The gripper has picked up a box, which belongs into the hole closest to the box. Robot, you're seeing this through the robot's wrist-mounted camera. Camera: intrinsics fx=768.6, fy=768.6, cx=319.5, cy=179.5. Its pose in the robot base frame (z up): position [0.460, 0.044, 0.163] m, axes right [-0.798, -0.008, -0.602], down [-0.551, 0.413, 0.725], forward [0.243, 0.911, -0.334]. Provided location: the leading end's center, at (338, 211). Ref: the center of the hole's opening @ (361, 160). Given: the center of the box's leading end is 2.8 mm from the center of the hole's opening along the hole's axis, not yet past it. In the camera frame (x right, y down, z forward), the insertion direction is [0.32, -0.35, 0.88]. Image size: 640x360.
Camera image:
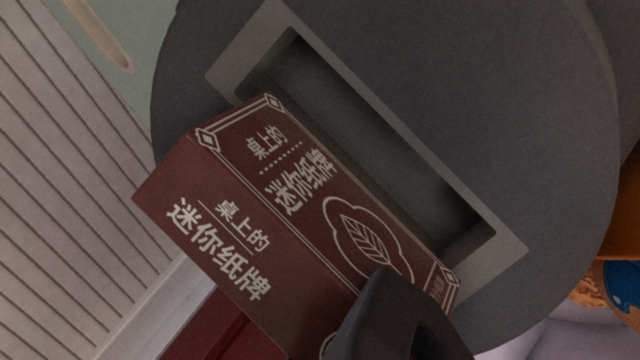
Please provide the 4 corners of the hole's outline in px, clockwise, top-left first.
(290, 24), (497, 233), (428, 287), (232, 92)
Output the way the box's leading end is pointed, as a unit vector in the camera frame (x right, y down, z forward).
[0.30, -0.29, 0.91]
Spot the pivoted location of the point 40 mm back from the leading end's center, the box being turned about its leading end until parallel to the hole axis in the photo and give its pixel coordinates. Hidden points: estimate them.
(272, 296)
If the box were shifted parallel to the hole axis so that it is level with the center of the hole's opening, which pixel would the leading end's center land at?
(341, 207)
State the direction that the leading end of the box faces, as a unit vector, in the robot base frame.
[0.14, 0.71, -0.69]
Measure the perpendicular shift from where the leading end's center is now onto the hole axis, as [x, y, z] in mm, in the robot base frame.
[1.0, -9.8, -8.4]
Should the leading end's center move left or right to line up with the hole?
right
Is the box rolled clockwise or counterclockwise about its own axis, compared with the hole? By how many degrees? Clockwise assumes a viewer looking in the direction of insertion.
counterclockwise, 1.0 degrees
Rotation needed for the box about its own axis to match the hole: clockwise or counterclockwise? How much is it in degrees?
clockwise, 1.0 degrees
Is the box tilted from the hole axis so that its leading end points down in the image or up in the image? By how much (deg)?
down, 4.4 degrees
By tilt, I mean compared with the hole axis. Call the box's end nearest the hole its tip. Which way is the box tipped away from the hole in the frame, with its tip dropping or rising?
dropping
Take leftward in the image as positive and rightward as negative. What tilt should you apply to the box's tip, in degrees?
-1.7°
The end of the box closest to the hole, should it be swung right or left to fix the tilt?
It should be swung right.
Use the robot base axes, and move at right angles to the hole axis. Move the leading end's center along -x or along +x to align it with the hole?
+x
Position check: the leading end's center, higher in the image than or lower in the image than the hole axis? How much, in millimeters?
lower, 12.1 mm
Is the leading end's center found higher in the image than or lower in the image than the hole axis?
lower
